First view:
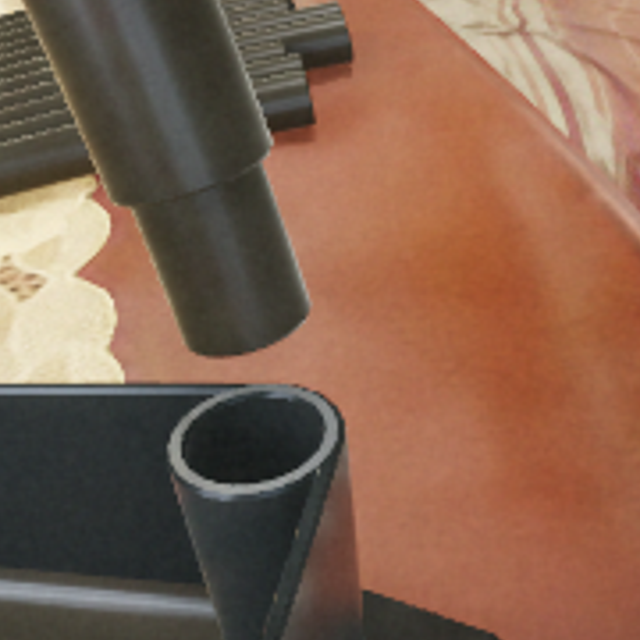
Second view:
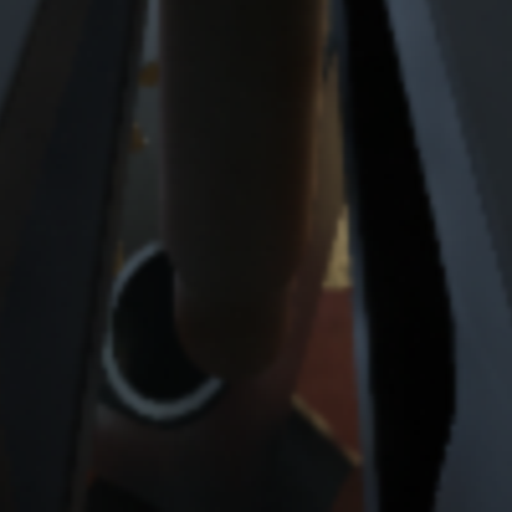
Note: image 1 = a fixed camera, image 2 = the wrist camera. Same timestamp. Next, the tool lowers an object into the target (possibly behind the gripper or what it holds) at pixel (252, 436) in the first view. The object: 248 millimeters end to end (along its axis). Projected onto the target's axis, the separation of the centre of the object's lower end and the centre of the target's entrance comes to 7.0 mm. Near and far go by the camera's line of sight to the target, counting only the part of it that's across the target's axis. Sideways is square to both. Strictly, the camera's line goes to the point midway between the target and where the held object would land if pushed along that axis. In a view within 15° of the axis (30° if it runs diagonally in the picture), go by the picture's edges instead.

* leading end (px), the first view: (249, 327)
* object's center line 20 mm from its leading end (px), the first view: (180, 145)
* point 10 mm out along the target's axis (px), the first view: (233, 353)
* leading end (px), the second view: (233, 310)
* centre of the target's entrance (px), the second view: (171, 321)
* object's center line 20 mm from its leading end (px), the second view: (236, 198)
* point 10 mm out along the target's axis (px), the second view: (156, 280)
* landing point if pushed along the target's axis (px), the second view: (242, 338)
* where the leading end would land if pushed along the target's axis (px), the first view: (261, 383)
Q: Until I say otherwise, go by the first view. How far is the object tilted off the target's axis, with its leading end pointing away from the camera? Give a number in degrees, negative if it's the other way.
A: -10
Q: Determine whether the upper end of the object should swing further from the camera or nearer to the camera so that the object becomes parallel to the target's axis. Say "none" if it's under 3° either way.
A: nearer
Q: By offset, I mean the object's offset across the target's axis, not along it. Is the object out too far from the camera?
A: Yes
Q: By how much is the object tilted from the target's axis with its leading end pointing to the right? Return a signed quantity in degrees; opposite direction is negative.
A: 6
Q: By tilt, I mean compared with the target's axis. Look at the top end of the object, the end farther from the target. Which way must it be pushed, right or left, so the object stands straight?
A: Right
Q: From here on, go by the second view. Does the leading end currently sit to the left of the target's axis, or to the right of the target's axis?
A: right
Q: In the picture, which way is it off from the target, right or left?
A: right
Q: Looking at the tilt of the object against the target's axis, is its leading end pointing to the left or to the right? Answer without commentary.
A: left
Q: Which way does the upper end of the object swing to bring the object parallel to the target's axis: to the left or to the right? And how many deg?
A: 11° left
